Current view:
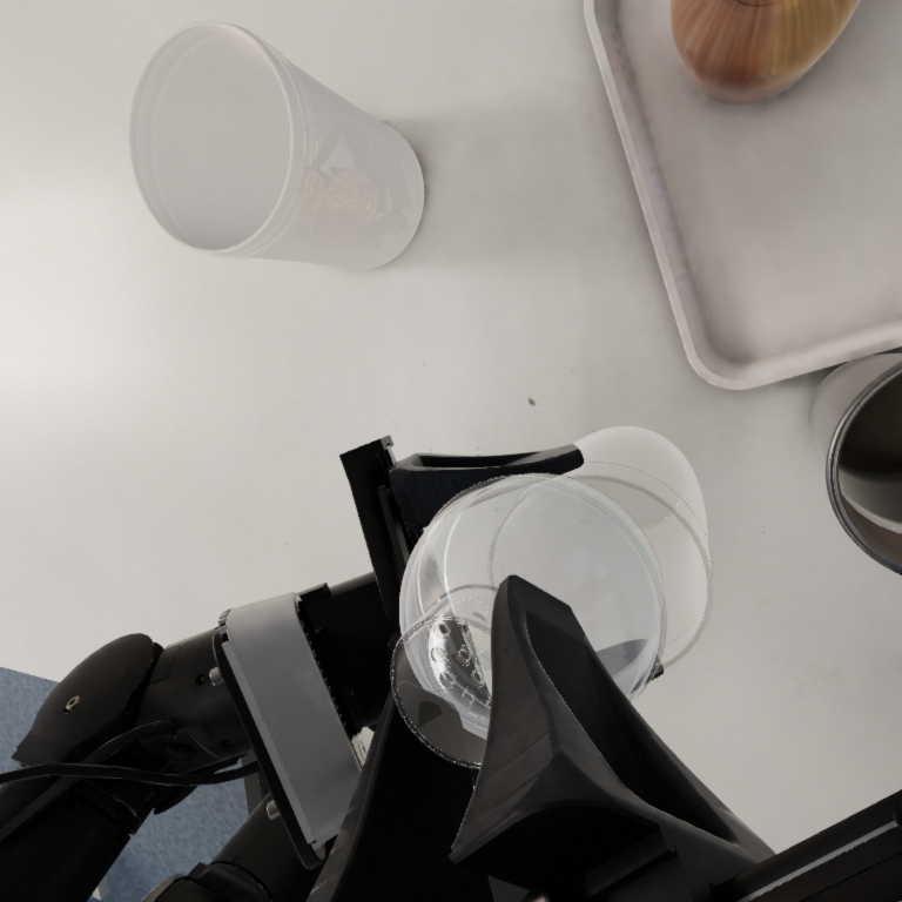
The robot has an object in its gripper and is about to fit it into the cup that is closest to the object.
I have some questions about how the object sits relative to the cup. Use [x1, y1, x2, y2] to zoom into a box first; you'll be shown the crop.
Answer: [390, 350, 840, 800]
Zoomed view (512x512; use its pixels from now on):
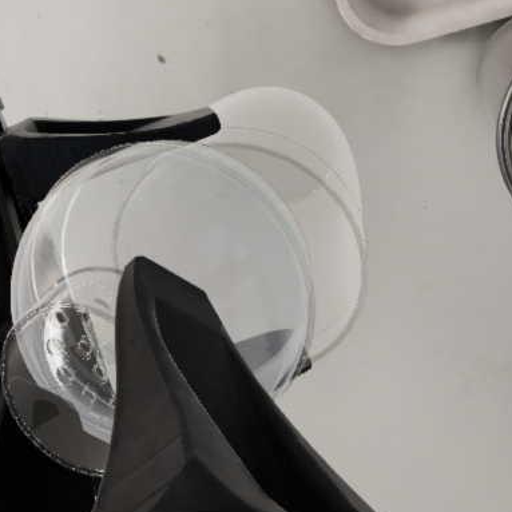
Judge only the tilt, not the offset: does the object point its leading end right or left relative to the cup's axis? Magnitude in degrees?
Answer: right, 4.1 deg
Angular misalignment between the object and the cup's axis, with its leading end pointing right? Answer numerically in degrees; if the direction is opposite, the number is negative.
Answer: 4.1
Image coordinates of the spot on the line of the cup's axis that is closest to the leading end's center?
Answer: [220, 294]
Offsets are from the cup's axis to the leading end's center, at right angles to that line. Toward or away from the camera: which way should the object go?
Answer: Away from the camera
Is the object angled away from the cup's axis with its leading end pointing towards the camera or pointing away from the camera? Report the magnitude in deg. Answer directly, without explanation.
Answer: away, 2.7 deg
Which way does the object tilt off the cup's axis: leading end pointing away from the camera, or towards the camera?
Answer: away
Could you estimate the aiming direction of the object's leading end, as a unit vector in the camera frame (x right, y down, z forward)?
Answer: [0.42, -0.15, 0.90]
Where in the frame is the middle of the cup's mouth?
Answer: [230, 263]
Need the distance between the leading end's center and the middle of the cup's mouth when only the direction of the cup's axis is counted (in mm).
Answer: 23.1 mm
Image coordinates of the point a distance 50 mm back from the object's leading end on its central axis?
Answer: [121, 336]
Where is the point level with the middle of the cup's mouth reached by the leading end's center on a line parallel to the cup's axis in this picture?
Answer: [190, 237]
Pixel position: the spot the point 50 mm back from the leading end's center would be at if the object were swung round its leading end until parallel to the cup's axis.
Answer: [131, 350]
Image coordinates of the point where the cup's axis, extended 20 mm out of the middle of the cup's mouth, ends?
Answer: [221, 289]
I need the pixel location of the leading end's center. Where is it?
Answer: [176, 265]
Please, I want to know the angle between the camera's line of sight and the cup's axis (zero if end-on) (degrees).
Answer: 26.1 deg
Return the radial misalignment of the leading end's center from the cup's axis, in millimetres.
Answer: 15.8 mm
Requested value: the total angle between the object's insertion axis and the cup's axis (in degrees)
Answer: 4.9 deg
